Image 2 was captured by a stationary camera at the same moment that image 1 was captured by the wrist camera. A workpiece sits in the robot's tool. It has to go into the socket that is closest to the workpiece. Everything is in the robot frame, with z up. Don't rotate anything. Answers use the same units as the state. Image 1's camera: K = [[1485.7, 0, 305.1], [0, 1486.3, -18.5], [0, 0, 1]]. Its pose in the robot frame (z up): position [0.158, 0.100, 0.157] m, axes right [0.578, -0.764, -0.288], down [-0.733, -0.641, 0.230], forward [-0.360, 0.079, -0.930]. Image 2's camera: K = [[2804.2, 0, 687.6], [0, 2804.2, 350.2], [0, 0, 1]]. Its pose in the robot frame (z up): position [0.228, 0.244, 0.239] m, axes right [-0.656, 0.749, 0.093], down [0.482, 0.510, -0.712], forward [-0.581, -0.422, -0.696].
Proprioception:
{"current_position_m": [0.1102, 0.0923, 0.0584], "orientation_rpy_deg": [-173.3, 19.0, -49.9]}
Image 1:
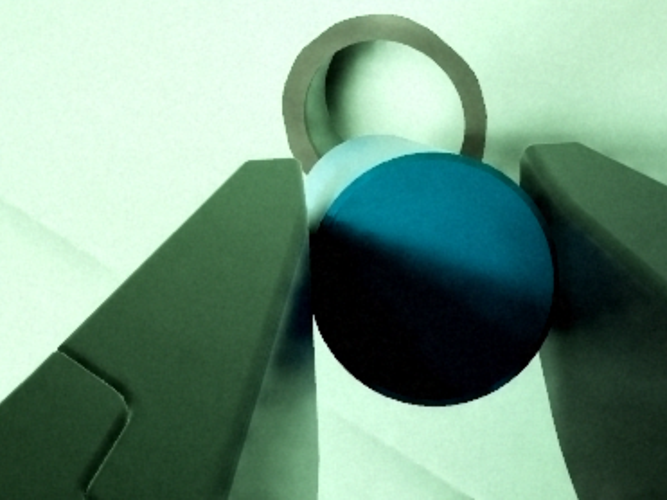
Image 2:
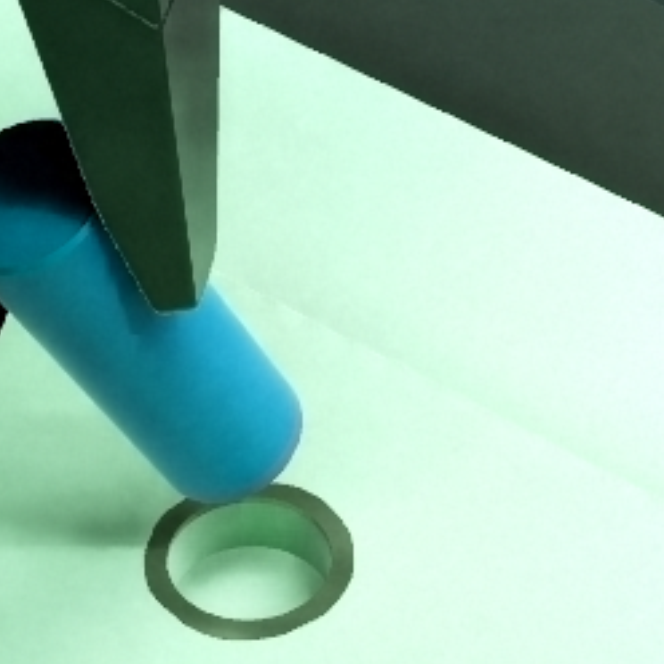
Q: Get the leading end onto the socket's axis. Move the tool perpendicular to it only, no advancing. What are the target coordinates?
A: [0.1129, 0.0979, 0.0584]
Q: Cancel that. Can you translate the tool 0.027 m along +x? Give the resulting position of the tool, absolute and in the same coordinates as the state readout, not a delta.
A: [0.1372, 0.0923, 0.0584]
